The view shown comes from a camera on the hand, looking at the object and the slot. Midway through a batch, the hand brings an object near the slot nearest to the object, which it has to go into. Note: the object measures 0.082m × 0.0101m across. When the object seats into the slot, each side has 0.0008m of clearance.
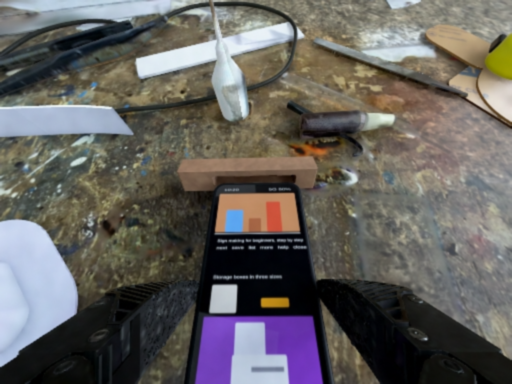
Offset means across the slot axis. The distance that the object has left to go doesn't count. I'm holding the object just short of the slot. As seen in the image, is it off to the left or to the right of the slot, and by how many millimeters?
To the right, 3 mm
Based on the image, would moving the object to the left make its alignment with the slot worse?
No
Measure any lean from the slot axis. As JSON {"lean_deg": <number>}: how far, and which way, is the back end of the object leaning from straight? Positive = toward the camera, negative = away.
{"lean_deg": -13}
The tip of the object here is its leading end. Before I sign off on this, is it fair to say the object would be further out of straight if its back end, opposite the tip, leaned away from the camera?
Yes
